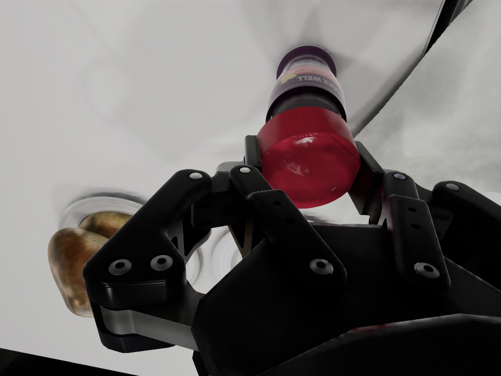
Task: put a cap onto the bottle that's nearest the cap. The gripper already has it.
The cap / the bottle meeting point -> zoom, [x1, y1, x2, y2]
[210, 30, 410, 230]
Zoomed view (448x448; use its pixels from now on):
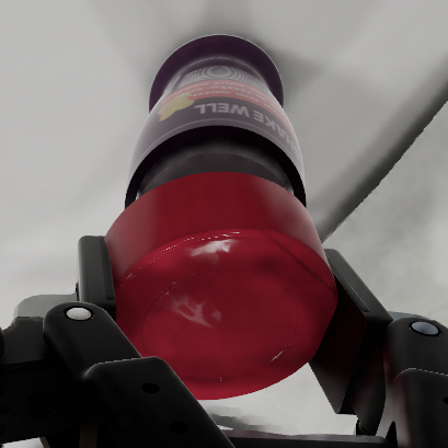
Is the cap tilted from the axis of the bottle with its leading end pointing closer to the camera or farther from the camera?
Closer
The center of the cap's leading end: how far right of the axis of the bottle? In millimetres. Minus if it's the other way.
-1
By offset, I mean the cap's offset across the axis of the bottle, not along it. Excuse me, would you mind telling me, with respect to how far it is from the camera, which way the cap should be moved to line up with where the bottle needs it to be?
Farther from the camera
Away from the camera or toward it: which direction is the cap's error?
Toward the camera.
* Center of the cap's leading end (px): (206, 264)
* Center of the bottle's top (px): (213, 233)
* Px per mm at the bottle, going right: 4.0
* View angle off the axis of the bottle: 26°
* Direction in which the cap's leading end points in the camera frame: [-0.02, -0.73, 0.68]
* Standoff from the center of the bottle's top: 21 mm
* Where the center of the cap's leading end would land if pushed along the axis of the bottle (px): (207, 223)
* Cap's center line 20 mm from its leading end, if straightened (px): (204, 311)
